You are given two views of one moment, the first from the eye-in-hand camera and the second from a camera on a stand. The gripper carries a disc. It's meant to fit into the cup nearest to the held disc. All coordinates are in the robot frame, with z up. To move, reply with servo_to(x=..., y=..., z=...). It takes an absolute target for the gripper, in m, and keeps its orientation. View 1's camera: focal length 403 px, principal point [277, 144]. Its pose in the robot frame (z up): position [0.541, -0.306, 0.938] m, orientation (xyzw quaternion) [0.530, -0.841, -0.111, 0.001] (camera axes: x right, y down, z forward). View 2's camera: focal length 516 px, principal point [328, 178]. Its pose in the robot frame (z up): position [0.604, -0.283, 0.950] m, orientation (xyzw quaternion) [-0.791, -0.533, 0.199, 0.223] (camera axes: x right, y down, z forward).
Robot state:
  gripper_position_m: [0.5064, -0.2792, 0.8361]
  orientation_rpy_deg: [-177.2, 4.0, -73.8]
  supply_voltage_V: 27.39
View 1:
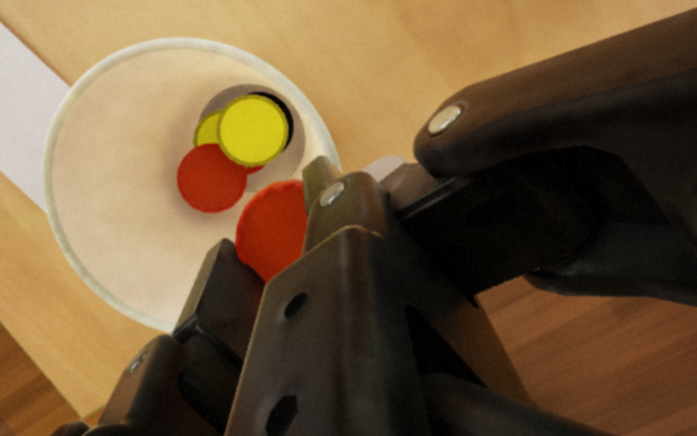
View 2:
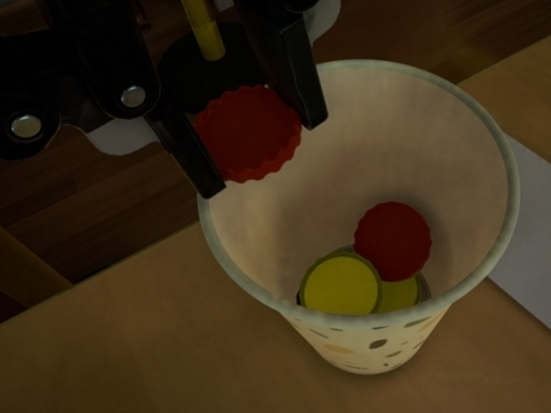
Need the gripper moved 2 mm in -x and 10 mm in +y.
servo_to(x=0.5044, y=-0.2692, z=0.8361)
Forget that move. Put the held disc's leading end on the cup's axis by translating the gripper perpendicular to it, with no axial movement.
servo_to(x=0.5277, y=-0.2550, z=0.8361)
